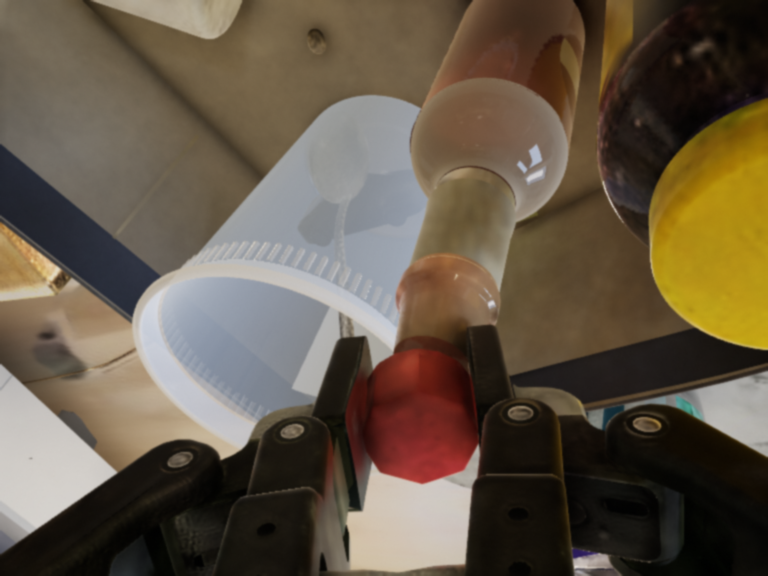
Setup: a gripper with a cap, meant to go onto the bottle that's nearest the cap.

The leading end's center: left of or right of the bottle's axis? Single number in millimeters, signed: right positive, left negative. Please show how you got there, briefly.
Leading end at (419, 394), bottle at (431, 362)
Gap along the axis ≈ 9.6 mm
Pushed straight on, it lands at (428, 361)
Its miss has a component of 2.4 px left
Scale that way ≈ 4.36 px/mm
Offset = 2.4 / 4.36 = 0.6 mm
Final answer: -0.6
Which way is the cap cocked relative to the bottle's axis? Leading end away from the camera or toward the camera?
away
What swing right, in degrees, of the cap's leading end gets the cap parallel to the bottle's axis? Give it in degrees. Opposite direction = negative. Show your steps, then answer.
Leading end at (419, 394)
10 mm back along its center line: (419, 425)
If it were straight, that would be at (409, 432)
The difference has a component of 8.2 px right
At about 4.8 px/mm, that's 8.2 / 4.8 = 1.7 mm
Its rear end leans asin(1.7 / 10) = 10° that way, so its leading end points left
Final answer: 10
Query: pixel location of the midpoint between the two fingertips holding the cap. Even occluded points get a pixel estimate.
(419, 369)
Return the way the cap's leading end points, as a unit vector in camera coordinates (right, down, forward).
[0.04, -0.50, 0.86]
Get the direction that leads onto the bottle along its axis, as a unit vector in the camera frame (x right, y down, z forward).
[0.26, -0.68, 0.68]
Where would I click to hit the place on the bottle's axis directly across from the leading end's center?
(421, 395)
